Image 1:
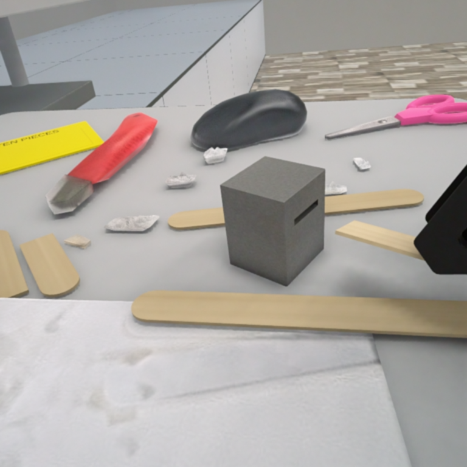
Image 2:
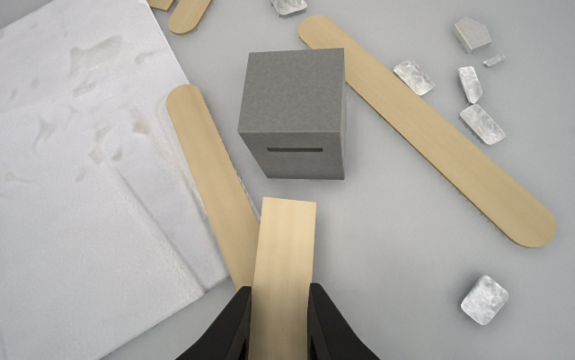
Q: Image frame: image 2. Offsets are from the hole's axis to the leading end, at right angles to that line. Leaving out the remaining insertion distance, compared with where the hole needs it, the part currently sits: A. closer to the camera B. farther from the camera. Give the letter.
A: B

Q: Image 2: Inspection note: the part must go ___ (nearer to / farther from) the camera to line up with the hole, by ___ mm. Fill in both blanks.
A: Nearer to, 1.7 mm
